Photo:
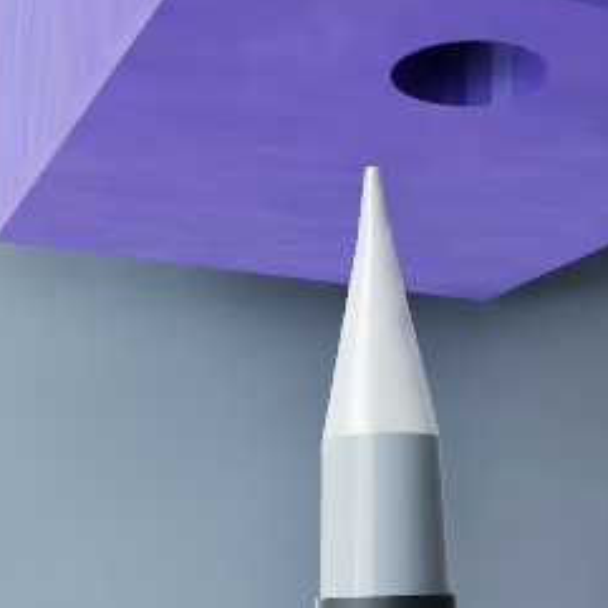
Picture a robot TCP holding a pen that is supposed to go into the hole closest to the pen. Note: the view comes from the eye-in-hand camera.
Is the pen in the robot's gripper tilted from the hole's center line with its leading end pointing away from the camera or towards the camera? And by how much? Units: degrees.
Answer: 1° towards
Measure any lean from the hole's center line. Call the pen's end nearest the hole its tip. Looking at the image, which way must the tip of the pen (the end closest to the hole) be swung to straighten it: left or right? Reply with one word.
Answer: right
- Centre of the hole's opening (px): (470, 75)
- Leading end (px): (372, 169)
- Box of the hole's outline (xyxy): [390, 40, 549, 106]
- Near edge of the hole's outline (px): (473, 40)
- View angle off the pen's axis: 73°
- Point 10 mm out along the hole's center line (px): (469, 258)
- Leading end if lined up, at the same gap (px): (469, 168)
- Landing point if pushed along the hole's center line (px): (372, 76)
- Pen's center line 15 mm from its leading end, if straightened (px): (373, 439)
